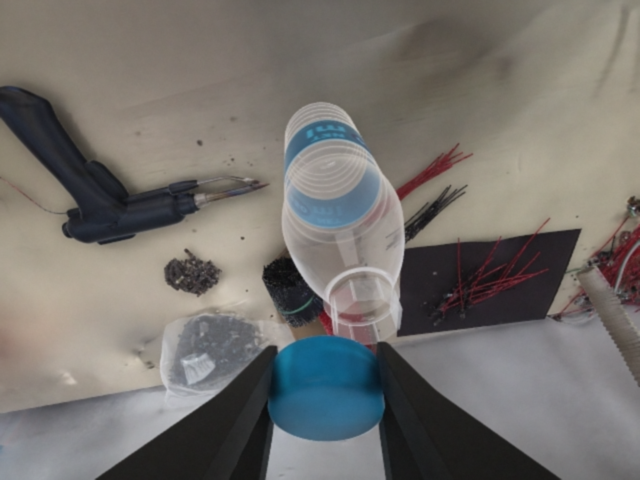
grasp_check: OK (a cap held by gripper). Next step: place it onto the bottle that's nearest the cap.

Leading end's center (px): [325, 369]
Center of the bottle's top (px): [367, 322]
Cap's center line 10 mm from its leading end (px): [326, 400]
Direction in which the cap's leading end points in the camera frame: [0.01, -0.58, 0.82]
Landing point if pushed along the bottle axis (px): [319, 315]
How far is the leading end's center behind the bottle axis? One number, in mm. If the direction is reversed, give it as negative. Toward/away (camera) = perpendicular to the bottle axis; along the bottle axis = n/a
-8
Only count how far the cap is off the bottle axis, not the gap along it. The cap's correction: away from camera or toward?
Away from the camera.
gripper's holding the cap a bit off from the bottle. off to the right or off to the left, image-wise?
to the left
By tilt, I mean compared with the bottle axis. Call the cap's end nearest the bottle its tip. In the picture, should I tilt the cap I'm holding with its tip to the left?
Yes
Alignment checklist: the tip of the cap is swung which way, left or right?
right
